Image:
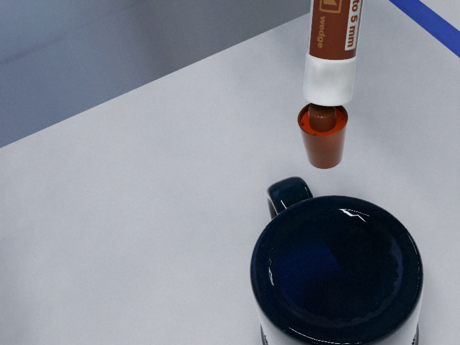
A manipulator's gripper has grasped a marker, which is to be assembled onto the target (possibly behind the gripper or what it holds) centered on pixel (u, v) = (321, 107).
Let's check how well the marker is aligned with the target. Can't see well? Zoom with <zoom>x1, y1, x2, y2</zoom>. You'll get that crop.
<zoom>240, 0, 420, 180</zoom>
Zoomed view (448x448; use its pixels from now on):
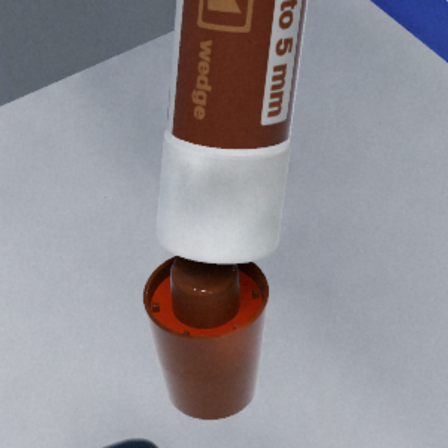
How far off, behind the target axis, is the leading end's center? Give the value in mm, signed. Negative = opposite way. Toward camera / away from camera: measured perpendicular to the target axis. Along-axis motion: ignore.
1.5
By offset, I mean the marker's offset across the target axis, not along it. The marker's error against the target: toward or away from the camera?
Away
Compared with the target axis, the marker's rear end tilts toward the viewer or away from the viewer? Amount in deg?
22° away
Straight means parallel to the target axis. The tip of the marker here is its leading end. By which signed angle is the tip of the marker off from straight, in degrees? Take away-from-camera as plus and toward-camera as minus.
-22°
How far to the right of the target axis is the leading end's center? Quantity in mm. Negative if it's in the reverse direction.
2.1
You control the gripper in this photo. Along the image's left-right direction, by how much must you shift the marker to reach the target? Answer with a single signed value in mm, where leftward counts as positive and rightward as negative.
+2.1 mm
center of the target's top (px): (203, 267)
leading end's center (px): (216, 240)
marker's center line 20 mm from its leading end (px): (230, 107)
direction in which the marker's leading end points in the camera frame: [-0.01, 0.86, 0.51]
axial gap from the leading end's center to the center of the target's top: 3.9 mm
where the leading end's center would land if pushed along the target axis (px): (217, 259)
